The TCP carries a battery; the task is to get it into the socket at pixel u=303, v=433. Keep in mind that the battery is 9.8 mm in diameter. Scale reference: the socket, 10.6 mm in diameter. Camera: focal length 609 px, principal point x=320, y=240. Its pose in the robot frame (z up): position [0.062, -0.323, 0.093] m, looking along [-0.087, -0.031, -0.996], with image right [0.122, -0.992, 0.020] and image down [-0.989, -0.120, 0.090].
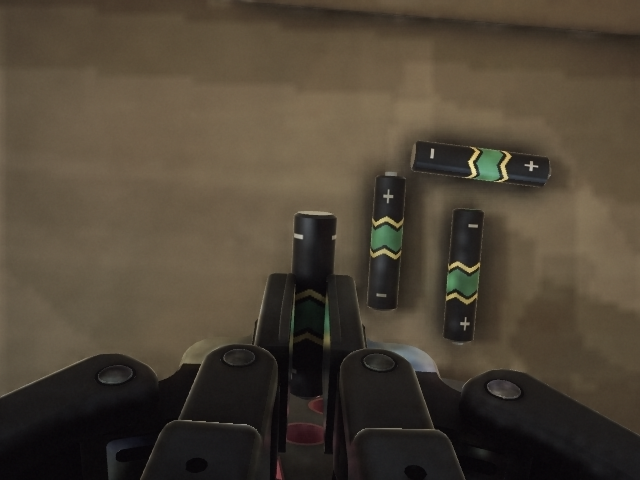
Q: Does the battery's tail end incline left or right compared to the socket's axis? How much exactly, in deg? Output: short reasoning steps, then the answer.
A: Leading end at x=306, y=396
30 mm back along its center line: x=312, y=271
If it were straight, that would be at x=315, y=270
The difference has a component of 2.7 px left
At about 4.36 px/mm, that's 2.7 / 4.36 = 0.6 mm
Its tail end leans asin(0.6 / 30) = 1° that way, so its leading end points right
So: Left, 1°
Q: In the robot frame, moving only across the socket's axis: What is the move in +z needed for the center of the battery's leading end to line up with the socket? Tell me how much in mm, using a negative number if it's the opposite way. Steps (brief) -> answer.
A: Move right ≈ 0.1 mm, along [0.05, -1.00, 0.02]
Move away from the camera ≈ -7.2 mm, along [0.00, -0.02, -1.00]
z: 0.1 × 0.02 + -7.2 × -1.0 = 7.2 mm
So: 7.2
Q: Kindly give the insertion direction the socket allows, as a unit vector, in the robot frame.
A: [-1.00, -0.05, 0.00]
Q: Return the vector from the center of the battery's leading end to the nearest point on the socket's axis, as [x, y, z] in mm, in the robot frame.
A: [0.0, 0.1, 7.2]
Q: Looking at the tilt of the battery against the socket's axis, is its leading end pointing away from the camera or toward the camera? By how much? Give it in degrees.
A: Away, 4°
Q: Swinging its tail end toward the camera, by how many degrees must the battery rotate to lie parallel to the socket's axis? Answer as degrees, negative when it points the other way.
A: -4
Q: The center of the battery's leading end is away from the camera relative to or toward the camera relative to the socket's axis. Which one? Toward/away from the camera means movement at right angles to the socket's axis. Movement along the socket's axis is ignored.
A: Away
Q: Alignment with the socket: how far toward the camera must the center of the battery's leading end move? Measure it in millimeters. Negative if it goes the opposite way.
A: 7.2
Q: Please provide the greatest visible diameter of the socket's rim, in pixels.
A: 47 px
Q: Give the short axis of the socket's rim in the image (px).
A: 19 px
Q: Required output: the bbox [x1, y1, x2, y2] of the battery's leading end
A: [288, 389, 324, 404]
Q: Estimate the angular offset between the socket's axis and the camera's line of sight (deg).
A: 67°
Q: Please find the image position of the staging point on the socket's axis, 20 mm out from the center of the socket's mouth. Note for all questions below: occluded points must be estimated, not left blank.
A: x=310, y=346
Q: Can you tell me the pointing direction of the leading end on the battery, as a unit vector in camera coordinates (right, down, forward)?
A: [-0.05, 0.99, 0.15]
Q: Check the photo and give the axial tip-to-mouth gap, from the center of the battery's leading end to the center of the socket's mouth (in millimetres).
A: 5.9 mm
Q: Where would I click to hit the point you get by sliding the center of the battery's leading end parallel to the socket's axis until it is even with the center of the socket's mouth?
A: x=304, y=421
